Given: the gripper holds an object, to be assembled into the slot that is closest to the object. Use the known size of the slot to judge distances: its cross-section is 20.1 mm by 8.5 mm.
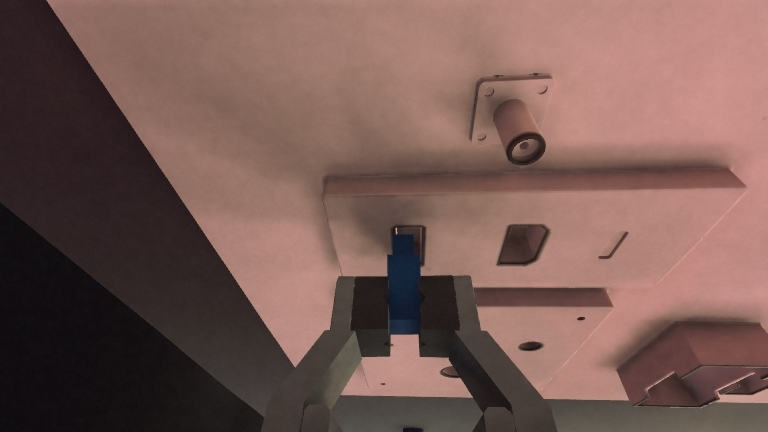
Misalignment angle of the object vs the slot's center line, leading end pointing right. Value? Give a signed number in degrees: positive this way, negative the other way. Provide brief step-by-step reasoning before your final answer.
Leading end at [403, 251]
20 mm back along its center line: [405, 308]
If it were straight, that would be at [404, 307]
The difference has a component of 0.8 px right
At about 3.51 px/mm, that's 0.8 / 3.51 = 0.2 mm
Its rear end leans asin(0.2 / 20) = 1° that way, so its leading end points left
So: -1
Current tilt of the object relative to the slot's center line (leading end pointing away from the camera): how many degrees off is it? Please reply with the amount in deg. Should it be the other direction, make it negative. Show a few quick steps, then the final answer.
If it were straight, the object would be seen about 53° from end-on
It's seen about 54° from end-on
Its rear end leans 54 - 53 = 1° away from the camera, so its leading end points toward the camera
So: -1
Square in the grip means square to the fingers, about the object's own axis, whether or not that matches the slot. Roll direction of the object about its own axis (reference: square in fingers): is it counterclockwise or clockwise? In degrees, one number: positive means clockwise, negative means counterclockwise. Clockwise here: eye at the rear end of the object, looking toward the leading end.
-1
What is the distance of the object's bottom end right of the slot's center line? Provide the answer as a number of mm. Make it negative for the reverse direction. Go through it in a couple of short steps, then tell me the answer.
Leading end at [403, 251], slot at [409, 247]
Gap along the axis ≈ 3.0 mm
Pushed straight in, it lands at [403, 244]
Its miss has a component of 5.2 px left
Scale that way ≈ 3.02 px/mm
Offset = 5.2 / 3.02 = 1.7 mm
So: -1.7
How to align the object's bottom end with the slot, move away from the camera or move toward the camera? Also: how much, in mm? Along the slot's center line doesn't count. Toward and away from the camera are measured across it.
Away, 1.8 mm
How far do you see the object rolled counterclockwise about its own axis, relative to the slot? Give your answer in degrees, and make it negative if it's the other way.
+1
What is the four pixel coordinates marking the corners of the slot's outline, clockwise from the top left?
[395, 227], [422, 227], [421, 264], [397, 264]
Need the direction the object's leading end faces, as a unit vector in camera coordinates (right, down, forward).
[0.02, -0.74, 0.67]
